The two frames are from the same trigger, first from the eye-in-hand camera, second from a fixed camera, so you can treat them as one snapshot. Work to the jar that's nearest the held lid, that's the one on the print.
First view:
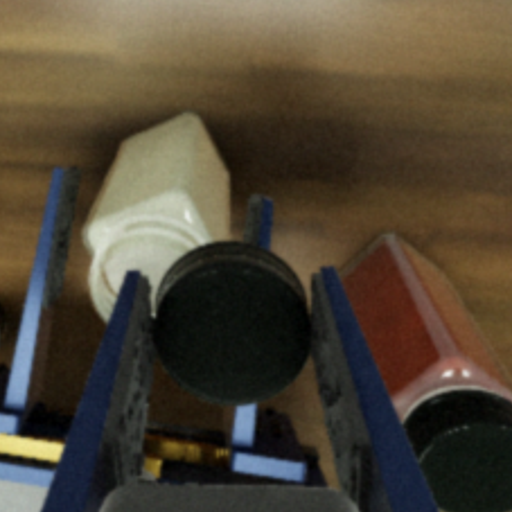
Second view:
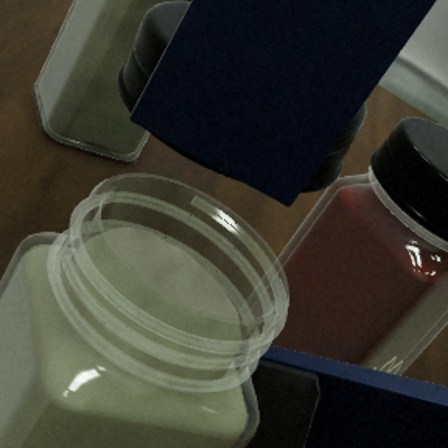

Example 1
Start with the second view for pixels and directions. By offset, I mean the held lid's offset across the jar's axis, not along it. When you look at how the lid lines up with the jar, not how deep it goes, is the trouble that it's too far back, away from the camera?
Yes

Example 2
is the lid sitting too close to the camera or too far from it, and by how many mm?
too far from the camera, 23 mm

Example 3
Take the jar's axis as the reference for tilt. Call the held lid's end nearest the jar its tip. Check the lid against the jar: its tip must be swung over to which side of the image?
Left
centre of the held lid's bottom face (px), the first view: [230, 310]
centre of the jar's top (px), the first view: [148, 294]
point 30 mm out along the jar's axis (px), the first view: [133, 370]
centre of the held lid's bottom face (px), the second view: [229, 123]
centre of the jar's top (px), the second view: [194, 244]
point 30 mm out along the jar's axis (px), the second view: [296, 86]
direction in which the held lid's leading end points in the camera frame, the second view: [-0.37, 0.76, 0.54]
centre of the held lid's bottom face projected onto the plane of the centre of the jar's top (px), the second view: [200, 171]
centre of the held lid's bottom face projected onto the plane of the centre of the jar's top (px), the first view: [230, 287]

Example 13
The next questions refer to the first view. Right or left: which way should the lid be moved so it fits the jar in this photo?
left

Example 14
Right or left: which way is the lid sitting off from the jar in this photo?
right
